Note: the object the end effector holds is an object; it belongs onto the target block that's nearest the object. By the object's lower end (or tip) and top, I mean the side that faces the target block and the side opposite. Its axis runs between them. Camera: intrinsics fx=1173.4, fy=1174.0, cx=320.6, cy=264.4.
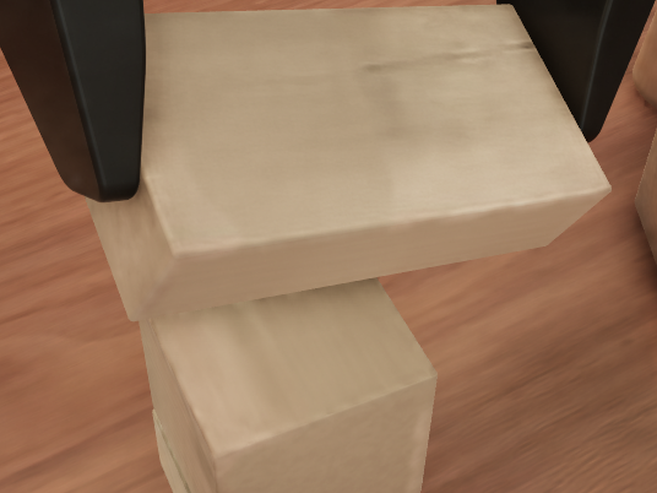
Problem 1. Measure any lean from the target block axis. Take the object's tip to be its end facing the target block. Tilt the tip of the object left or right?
Right

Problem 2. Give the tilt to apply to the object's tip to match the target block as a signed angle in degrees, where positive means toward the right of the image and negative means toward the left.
+24°

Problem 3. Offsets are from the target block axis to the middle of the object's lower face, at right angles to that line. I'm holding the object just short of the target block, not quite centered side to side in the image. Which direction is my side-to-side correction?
Leftward.

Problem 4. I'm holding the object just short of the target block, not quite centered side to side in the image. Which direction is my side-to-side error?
Rightward.

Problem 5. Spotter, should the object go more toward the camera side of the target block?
Yes

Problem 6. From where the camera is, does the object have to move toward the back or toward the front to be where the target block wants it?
front

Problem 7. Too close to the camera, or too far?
Too far.

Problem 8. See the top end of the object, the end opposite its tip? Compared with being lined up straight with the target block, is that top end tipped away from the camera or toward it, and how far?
Toward the camera, 9 degrees.

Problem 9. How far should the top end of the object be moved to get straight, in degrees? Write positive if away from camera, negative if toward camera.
+9°

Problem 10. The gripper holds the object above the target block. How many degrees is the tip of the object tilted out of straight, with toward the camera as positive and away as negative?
-9°
